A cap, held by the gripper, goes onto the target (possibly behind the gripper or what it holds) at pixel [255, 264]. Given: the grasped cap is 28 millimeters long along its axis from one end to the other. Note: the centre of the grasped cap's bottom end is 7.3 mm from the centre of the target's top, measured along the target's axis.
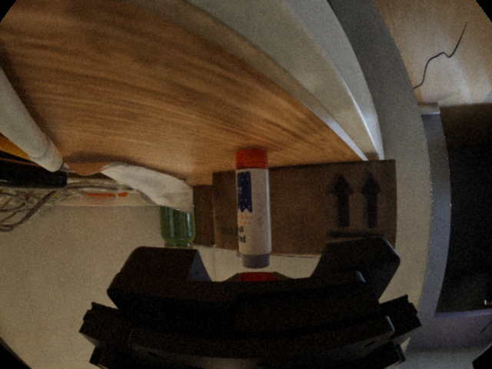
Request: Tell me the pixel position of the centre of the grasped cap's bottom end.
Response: (256, 272)
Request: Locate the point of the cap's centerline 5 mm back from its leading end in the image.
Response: (256, 278)
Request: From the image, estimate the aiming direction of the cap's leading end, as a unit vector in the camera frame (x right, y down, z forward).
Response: [0.00, -0.92, 0.39]
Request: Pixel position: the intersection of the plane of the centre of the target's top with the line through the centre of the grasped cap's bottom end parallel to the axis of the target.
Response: (256, 264)
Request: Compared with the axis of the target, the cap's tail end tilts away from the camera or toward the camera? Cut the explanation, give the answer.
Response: Toward
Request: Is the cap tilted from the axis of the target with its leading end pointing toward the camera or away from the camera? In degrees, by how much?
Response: 19° away
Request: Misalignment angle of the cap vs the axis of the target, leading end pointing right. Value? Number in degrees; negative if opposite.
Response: 0
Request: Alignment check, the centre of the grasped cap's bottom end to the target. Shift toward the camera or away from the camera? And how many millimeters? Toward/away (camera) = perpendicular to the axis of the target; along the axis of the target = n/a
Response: Unclear from this view: somewhere between 4.0 mm toward and 7.0 mm away. A closer look or another angle would help.
